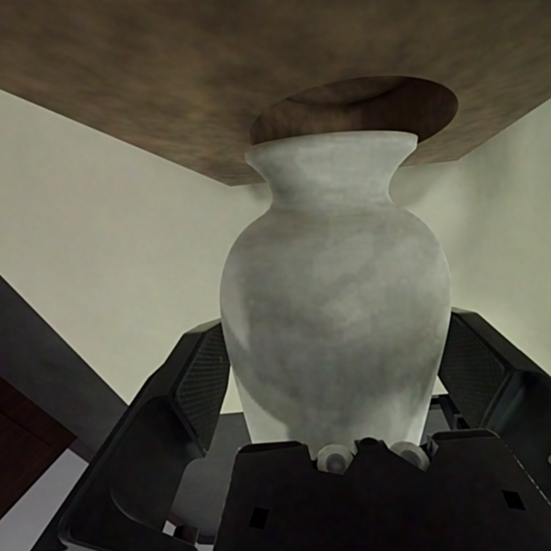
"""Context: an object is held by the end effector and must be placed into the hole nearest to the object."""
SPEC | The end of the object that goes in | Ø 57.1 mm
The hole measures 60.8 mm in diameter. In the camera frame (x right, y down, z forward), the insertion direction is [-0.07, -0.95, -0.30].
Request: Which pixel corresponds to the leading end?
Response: (328, 148)

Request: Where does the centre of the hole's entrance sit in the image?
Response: (346, 136)

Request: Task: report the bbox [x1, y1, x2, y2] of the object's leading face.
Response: [243, 130, 417, 158]

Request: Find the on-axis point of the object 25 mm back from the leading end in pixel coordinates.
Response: (330, 240)

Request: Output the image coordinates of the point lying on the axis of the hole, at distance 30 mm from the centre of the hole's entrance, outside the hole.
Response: (349, 235)

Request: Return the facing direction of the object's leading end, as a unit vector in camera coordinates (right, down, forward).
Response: [-0.06, -0.88, -0.47]

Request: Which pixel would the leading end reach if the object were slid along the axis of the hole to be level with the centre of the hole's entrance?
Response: (326, 121)

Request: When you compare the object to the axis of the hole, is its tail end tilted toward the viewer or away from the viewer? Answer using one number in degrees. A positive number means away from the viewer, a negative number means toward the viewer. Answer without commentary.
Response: 10

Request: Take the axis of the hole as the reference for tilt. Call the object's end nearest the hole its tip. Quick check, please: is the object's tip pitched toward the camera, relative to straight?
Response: Yes

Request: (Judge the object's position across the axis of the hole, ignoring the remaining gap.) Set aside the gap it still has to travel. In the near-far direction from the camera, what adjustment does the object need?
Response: Move it farther from the camera.

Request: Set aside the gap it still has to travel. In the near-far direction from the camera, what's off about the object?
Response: It's too near the camera.

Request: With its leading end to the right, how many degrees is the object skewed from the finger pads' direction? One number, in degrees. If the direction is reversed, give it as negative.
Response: 0

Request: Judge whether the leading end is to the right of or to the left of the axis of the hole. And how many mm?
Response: 5.6 mm left

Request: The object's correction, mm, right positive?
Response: 5.6 mm

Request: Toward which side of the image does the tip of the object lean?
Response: Right

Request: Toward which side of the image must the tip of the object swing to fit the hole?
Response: Left
